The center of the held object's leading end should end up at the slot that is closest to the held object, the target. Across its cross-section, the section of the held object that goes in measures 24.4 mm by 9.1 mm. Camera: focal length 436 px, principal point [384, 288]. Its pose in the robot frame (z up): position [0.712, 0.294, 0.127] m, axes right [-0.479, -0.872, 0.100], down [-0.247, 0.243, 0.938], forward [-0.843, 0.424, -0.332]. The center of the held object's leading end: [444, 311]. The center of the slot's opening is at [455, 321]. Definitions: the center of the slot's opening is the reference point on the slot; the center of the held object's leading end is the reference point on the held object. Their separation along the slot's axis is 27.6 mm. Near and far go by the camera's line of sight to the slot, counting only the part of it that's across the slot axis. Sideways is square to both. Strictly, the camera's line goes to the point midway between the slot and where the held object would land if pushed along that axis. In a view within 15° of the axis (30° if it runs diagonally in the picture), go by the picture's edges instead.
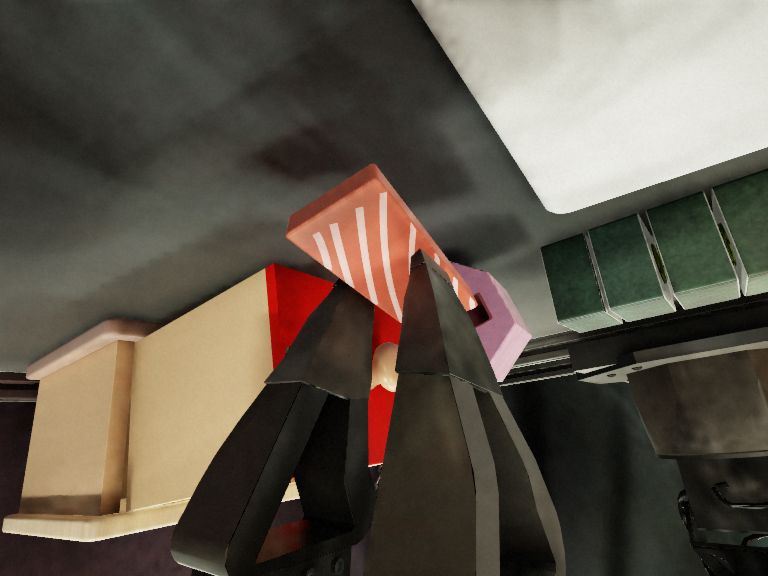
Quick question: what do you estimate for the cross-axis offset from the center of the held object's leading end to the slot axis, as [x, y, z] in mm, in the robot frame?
[0.0, 5.2, -2.5]
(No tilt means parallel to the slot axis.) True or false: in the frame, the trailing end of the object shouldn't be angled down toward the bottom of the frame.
False
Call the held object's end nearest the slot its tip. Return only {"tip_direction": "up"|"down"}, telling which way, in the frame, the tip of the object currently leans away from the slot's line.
{"tip_direction": "down"}
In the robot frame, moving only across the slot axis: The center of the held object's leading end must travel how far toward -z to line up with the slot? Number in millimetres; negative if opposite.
2.5
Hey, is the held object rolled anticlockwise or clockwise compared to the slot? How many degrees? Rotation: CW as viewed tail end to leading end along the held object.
0.0 degrees
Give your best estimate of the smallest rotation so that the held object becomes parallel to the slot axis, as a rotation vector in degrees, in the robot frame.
[0, -6, 3]
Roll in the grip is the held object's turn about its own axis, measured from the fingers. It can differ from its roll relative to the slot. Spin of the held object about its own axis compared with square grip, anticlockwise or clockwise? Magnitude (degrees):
25.6 degrees anticlockwise
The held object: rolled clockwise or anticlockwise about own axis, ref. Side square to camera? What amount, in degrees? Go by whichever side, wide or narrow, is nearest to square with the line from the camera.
19.3 degrees clockwise
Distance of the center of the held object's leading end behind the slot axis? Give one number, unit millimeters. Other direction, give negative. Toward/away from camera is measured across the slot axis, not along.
-5.6
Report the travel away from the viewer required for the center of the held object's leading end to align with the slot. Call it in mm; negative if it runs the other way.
5.6
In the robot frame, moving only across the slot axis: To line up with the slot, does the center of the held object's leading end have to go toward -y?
no
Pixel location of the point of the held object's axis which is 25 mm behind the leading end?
[418, 287]
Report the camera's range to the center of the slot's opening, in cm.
18.8 cm
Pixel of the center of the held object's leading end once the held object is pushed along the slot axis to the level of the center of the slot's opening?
[467, 325]
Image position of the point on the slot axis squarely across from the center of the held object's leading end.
[429, 308]
